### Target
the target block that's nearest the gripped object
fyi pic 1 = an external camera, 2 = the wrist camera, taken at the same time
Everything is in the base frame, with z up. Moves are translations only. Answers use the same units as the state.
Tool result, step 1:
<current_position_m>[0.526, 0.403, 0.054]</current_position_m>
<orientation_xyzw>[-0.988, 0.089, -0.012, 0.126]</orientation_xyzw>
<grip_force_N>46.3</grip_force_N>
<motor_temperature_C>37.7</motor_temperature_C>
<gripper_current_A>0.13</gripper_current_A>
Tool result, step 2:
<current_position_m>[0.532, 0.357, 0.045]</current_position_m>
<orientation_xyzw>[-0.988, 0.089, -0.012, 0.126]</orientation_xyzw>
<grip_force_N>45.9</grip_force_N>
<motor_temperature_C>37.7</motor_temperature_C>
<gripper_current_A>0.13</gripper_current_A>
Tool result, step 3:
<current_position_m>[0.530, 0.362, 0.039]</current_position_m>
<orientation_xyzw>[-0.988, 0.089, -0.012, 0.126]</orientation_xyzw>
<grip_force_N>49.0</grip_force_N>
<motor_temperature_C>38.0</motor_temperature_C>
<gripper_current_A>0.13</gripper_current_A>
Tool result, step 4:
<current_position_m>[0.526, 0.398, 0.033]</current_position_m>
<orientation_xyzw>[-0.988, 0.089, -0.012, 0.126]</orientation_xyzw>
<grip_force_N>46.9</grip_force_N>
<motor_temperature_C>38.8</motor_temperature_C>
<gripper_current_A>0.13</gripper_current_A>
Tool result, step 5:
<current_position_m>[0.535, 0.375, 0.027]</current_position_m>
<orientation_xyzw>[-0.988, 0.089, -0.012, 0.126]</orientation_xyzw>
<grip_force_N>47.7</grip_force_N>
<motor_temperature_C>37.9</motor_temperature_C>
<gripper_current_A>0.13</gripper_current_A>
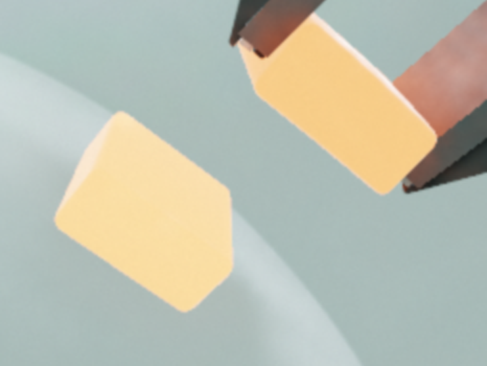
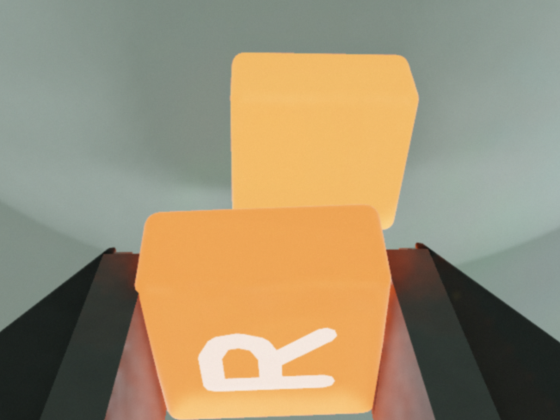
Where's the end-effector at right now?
[0.535, 0.375, 0.027]

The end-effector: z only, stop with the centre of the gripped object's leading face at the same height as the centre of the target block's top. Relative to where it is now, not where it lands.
[0.000, 0.000, -0.026]

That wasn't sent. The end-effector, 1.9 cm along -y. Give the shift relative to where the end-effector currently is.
[0.000, -0.019, 0.000]
